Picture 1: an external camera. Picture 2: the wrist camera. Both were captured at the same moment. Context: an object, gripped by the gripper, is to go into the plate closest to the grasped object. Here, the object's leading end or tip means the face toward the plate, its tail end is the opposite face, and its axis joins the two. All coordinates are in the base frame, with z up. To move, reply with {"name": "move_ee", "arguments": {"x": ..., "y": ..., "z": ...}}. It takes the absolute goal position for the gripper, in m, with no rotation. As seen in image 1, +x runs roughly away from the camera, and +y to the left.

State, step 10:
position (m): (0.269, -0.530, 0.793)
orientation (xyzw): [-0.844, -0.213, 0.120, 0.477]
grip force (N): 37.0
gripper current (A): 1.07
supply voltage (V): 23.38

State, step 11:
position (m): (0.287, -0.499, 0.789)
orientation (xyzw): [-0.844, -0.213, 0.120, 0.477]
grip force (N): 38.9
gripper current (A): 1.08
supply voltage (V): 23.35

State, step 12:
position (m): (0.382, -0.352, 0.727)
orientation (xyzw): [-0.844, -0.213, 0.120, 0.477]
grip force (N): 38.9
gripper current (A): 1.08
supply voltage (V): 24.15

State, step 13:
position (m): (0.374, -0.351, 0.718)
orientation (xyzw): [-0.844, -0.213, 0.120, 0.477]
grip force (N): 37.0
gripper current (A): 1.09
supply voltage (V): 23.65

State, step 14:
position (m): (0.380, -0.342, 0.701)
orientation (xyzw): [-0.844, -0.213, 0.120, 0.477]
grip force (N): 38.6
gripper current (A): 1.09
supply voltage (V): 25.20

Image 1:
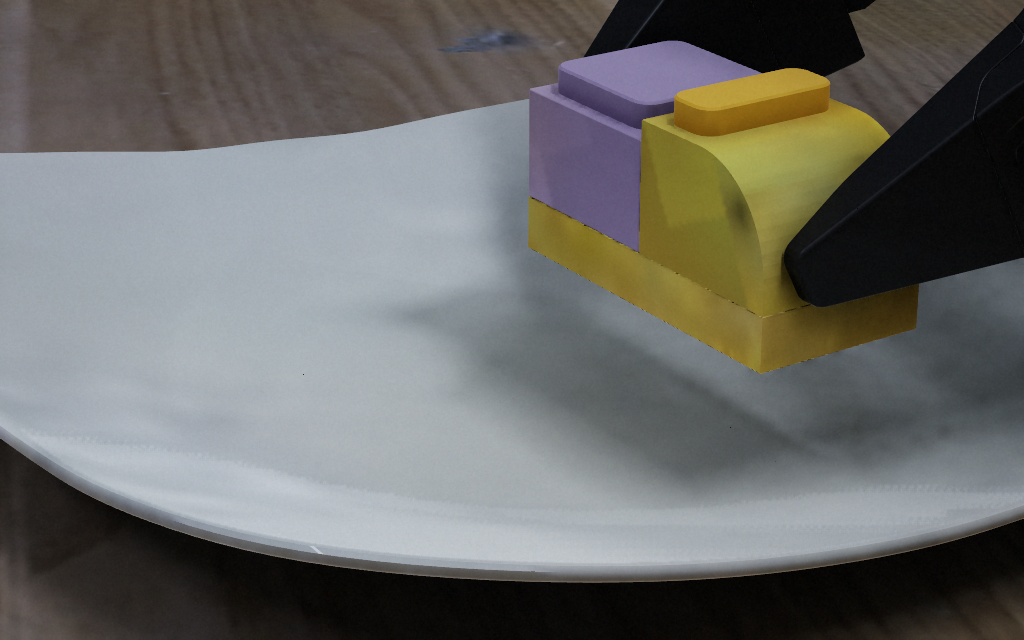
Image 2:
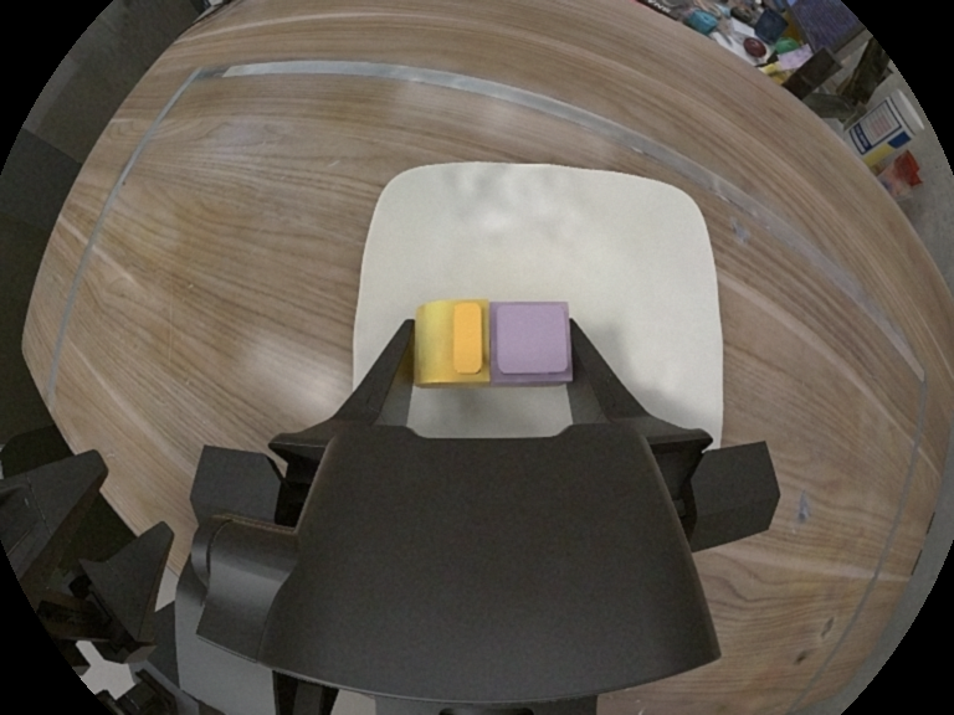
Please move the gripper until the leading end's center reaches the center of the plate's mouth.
{"name": "move_ee", "arguments": {"x": 0.406, "y": -0.317, "z": 0.687}}
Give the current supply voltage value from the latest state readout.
25.20 V
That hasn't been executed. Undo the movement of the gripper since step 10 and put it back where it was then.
{"name": "move_ee", "arguments": {"x": 0.269, "y": -0.530, "z": 0.793}}
